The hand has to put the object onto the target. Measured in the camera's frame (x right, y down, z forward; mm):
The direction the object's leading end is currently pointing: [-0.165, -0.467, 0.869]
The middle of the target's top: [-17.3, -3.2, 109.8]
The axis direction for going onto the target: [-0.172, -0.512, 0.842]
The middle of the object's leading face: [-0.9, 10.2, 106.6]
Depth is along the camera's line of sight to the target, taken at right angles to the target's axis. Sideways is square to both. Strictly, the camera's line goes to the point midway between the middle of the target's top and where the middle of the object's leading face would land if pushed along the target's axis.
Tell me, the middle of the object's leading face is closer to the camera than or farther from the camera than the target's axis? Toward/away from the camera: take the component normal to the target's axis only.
farther
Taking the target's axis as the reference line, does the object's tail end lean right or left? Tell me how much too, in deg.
0°
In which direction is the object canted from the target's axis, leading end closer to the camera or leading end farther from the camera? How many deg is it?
farther, 3°
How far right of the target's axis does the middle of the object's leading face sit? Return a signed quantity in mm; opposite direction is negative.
13.3
